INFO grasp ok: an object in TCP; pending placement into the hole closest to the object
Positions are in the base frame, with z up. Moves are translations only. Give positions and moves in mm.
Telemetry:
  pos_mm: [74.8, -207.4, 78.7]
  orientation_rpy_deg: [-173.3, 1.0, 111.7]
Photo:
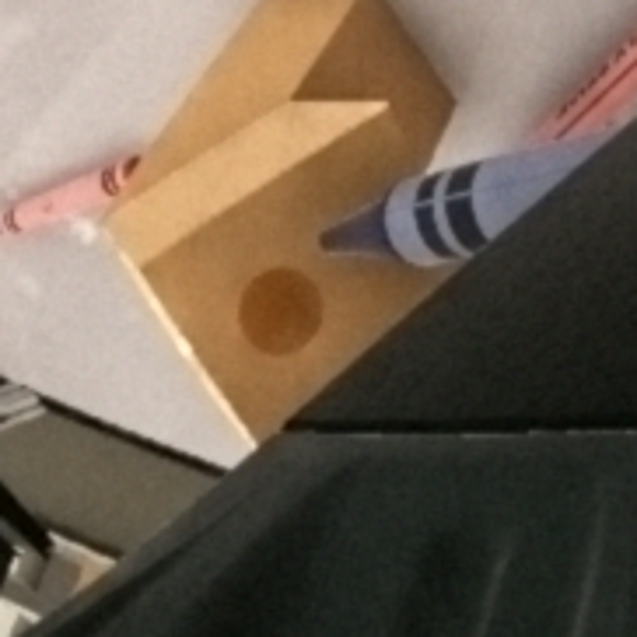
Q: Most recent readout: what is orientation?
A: [-173.3, 1.0, 111.7]
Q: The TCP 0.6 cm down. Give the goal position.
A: [74.8, -207.4, 72.7]
